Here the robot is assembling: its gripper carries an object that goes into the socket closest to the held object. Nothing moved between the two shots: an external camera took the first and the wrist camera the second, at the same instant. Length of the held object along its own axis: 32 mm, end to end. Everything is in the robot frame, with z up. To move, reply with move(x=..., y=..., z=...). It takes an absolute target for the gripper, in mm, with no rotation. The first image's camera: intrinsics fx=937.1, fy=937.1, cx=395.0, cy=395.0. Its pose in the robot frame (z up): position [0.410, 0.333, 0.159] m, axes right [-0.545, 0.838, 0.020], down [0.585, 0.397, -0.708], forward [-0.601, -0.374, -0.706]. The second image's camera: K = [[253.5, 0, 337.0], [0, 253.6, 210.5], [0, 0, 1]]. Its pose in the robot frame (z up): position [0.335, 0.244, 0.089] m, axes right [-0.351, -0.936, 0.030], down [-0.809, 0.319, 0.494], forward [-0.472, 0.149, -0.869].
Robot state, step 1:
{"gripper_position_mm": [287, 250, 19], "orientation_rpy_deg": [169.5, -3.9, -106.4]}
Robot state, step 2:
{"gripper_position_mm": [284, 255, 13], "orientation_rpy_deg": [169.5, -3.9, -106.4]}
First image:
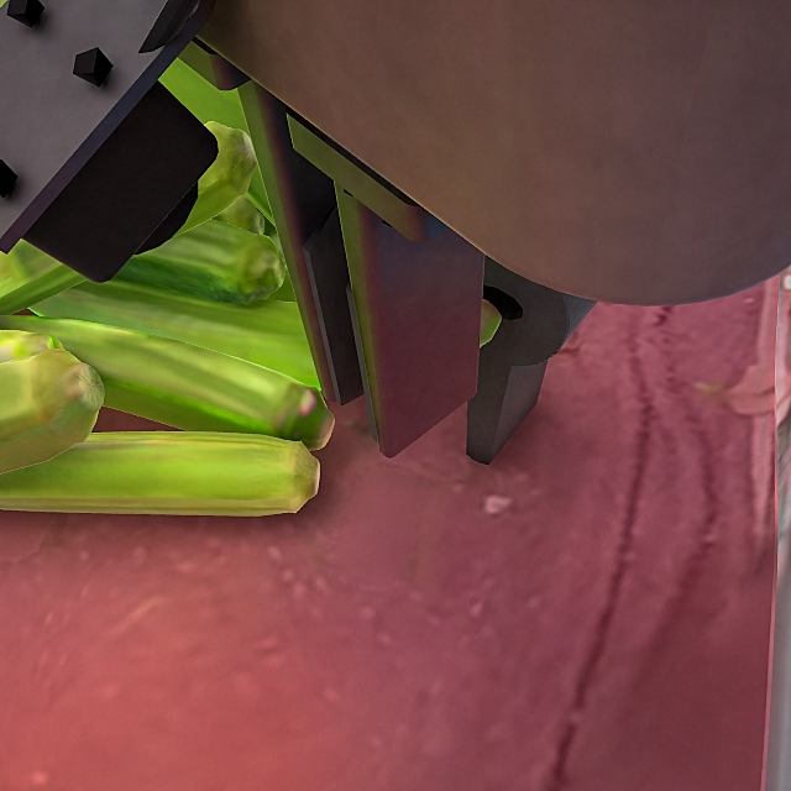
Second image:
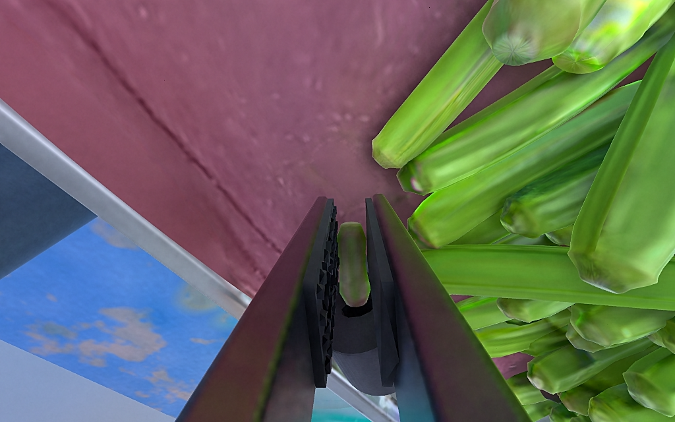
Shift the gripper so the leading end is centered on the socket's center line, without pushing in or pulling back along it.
move(x=284, y=255, z=13)
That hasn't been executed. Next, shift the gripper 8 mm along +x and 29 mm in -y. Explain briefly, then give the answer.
Now at [284, 255, 13]
Move by [8, -29, 0]
x: 284 + 8 = 292
y: 255 - 29 = 226
z: 13 + 0 = 13
Answer: move(x=292, y=226, z=13)
